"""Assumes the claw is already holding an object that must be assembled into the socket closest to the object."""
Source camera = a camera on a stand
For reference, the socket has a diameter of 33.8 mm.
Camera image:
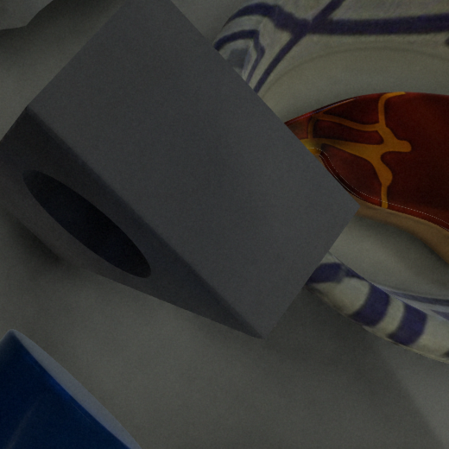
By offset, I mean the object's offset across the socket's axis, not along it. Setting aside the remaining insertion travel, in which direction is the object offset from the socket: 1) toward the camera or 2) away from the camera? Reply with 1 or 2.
1
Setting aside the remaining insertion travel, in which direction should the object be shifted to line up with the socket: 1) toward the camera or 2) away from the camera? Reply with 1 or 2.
2
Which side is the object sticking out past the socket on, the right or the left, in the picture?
right
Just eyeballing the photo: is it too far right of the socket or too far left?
It's too far right.
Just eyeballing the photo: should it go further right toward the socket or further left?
It should go further left.
